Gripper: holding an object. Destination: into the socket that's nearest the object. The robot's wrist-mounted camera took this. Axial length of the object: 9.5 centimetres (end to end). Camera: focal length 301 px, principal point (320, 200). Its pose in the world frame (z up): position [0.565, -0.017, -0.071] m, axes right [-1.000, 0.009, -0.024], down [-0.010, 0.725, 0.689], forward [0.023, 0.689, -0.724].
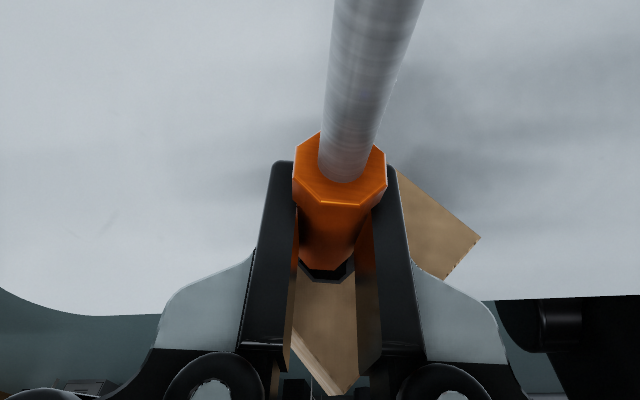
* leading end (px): (322, 242)
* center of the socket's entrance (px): (327, 252)
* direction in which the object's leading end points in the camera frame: [-0.07, 0.46, 0.88]
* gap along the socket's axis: 9.9 mm
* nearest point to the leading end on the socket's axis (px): (331, 238)
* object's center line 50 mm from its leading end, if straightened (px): (355, 96)

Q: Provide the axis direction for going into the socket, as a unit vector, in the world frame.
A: [0.10, 0.97, -0.22]

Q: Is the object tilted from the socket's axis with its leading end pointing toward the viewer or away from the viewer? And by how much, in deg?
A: away, 6°

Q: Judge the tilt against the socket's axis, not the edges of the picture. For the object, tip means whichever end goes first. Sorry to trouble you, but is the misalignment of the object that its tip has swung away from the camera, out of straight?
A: Yes

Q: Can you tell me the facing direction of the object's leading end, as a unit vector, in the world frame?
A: [0.08, 0.94, -0.32]

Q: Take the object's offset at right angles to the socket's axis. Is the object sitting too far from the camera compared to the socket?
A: No

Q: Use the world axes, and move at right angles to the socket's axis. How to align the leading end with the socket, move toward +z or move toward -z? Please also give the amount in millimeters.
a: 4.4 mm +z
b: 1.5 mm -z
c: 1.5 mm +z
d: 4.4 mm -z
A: b
